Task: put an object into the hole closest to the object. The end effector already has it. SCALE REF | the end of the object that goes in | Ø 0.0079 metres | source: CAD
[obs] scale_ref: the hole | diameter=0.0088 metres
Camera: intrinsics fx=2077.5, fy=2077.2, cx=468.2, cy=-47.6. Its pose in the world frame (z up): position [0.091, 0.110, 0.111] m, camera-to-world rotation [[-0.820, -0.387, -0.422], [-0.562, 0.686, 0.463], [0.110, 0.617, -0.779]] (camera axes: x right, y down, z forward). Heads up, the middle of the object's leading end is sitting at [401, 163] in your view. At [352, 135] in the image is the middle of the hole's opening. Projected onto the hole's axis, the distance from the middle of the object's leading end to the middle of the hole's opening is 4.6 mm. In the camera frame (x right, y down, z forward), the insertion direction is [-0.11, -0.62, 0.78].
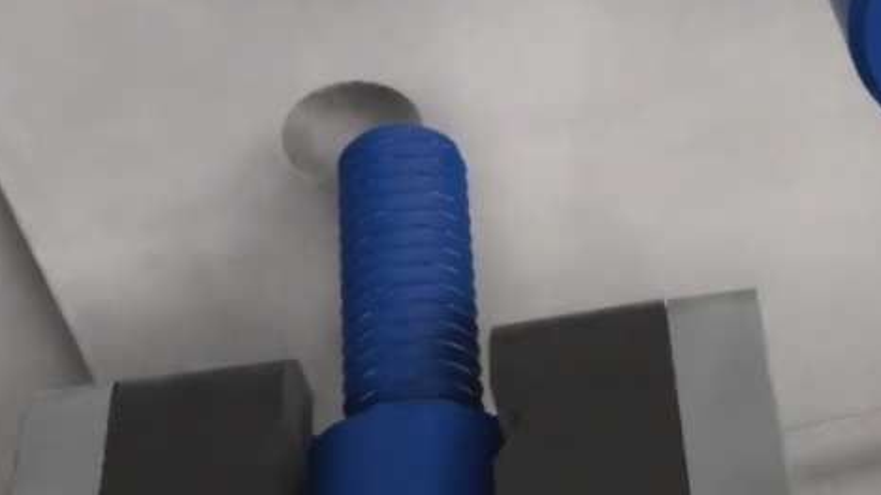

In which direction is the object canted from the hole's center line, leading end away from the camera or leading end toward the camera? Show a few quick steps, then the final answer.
Leading end at [401, 163]
20 mm back along its center line: [416, 457]
If it were straight, that would be at [433, 421]
The difference has a component of 38.2 px away from the camera
At about 11.67 px/mm, that's 38.2 / 11.67 = 3.3 mm
Its tail end leans asin(3.3 / 20) = 9° that way, so its leading end points toward the camera
Answer: toward
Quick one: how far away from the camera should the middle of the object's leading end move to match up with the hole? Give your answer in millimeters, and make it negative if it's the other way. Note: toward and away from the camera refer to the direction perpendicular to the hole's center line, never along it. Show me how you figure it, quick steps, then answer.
Leading end at [401, 163], hole at [352, 135]
Gap along the axis ≈ 4.6 mm
Pushed straight in, it lands at [395, 112]
Its miss has a component of 18.5 px toward the camera
Scale that way ≈ 11.54 px/mm
Offset = 18.5 / 11.54 = 1.6 mm
Answer: 1.6
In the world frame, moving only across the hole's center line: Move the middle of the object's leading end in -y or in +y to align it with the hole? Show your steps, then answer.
Move right ≈ -2.9 mm, along [-0.79, -0.61, 0.00]
Move away from the camera ≈ 1.6 mm, along [-0.61, 0.79, 0.00]
y: -2.9 × -0.61 + 1.6 × 0.79 = 3.0 mm
Answer: +y
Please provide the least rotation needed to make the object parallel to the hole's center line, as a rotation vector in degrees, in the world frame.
[9, 3, 0]
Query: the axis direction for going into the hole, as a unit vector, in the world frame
[0.00, 0.00, -1.00]
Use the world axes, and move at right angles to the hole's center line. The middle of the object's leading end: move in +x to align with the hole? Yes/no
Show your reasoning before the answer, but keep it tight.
Move right ≈ -2.9 mm, along [-0.79, -0.61, 0.00]
Move away from the camera ≈ 1.6 mm, along [-0.61, 0.79, 0.00]
x: -2.9 × -0.79 + 1.6 × -0.61 = 1.3 mm
Answer: yes
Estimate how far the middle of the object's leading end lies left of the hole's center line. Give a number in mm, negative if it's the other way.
-2.9
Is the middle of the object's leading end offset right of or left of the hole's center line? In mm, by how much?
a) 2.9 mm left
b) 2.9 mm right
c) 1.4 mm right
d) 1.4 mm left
b
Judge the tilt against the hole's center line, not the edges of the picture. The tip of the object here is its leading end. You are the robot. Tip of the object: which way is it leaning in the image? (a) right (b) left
a
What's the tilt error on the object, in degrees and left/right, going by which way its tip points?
3° right
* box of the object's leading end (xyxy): [337, 124, 465, 200]
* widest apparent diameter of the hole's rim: 139 px
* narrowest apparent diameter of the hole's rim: 100 px
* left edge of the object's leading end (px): [337, 167]
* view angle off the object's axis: 54°
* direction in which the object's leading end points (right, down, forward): [-0.06, -0.74, 0.67]
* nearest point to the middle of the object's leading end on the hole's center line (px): [357, 187]
